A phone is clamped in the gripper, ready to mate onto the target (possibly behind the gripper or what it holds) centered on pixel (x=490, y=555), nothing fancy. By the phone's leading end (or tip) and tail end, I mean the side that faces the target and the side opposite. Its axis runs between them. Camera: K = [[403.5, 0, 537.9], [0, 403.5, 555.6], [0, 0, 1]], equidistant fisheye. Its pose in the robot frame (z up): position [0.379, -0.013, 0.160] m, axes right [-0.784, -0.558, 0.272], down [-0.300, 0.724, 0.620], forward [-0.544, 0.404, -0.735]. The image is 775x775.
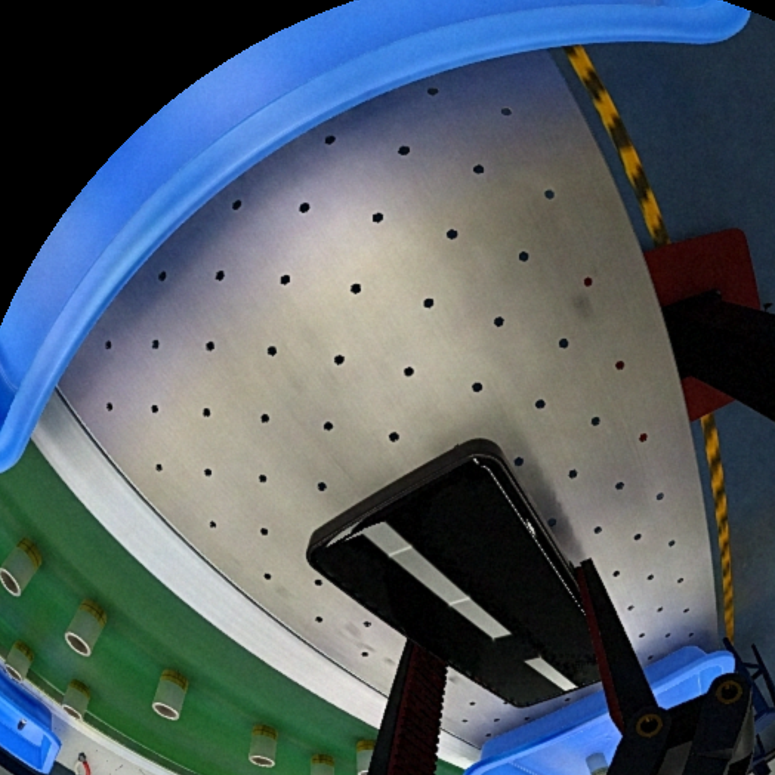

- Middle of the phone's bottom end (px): (507, 615)
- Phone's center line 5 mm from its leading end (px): (509, 624)
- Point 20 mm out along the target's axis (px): (497, 580)
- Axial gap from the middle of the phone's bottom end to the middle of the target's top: 46 mm
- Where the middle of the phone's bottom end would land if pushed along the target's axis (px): (487, 549)
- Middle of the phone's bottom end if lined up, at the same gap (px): (509, 620)
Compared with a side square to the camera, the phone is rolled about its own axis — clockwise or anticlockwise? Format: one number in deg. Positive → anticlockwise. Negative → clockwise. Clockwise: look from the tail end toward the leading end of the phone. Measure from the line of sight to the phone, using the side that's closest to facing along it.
21
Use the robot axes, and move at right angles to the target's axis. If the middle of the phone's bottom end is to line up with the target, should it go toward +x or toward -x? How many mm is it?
-x, 3 mm
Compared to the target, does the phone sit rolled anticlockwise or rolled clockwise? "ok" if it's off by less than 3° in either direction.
ok
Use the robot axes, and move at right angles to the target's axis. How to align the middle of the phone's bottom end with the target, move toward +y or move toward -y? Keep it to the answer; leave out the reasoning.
+y
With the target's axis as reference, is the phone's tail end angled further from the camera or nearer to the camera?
Further
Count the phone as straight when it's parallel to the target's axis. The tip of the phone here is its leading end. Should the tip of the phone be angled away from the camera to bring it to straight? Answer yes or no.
yes
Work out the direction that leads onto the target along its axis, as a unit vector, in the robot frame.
[0.00, 0.00, -1.00]
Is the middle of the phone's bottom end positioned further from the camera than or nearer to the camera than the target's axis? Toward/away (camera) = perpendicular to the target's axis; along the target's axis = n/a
Nearer
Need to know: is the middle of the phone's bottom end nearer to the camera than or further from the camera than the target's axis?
Nearer
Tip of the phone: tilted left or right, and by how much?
Right by 6°
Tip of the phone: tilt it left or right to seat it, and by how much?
Left by 6°
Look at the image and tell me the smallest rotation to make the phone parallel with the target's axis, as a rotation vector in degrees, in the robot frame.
[9, 1, 0]
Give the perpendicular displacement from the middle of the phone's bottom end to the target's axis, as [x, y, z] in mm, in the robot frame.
[-3.0, 2.7, 0.0]
